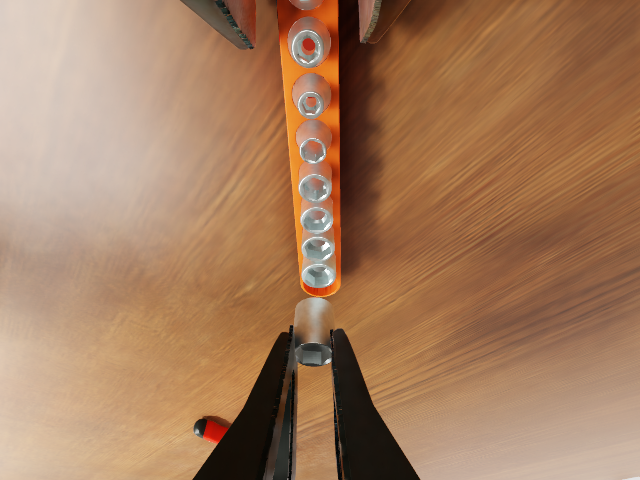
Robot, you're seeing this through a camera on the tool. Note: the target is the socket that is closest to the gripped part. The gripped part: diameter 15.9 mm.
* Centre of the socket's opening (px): (320, 284)
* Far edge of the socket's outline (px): (320, 296)
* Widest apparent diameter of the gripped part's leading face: 39 px
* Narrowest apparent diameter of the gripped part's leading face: 25 px
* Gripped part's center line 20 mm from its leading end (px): (313, 354)
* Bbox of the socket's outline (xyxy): [303, 272, 337, 295]
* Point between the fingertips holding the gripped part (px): (313, 338)
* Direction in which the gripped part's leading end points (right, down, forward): [0.01, -0.61, 0.79]
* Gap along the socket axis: 18.0 mm
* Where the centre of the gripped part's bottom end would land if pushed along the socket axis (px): (315, 277)

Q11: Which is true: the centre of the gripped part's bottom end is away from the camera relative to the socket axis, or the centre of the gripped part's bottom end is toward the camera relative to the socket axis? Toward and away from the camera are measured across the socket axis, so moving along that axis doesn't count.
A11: Toward

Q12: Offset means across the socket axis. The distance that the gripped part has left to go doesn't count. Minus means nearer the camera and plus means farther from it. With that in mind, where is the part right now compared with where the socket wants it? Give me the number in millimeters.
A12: -4.7 mm
